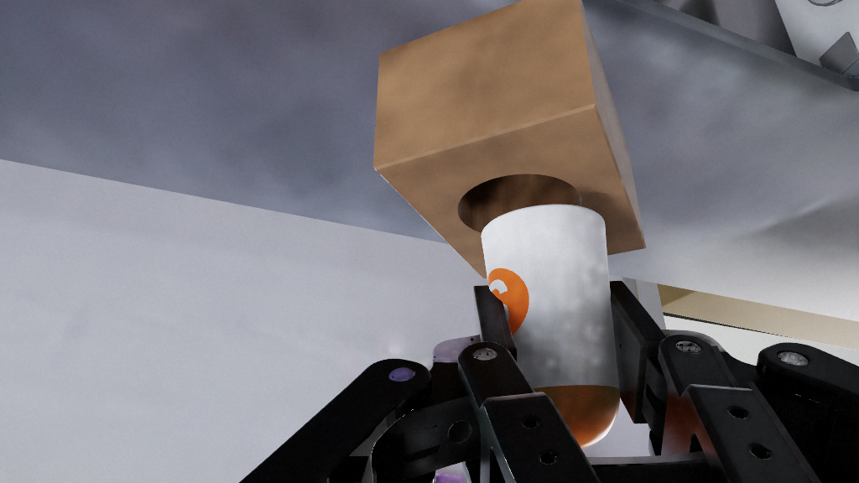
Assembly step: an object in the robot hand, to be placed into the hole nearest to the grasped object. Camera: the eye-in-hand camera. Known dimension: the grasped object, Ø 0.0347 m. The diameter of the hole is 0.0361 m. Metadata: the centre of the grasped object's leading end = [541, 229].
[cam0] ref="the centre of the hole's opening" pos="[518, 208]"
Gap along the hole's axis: 7.8 mm
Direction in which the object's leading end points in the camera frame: [-0.03, -0.92, 0.38]
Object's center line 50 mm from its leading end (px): [562, 409]

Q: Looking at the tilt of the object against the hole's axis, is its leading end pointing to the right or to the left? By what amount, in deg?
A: Left, 1 degree

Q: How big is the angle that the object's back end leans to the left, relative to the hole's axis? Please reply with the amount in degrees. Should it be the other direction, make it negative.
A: -1
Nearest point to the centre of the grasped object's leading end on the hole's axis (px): [520, 231]

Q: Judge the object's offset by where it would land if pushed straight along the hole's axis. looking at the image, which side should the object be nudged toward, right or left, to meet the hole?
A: left

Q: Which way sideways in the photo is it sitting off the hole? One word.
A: right

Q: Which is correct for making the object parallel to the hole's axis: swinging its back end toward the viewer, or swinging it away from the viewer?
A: Toward

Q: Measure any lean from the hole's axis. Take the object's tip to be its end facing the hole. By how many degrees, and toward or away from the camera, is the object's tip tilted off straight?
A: 6 degrees, toward the camera.
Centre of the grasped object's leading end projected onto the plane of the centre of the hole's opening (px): [539, 206]
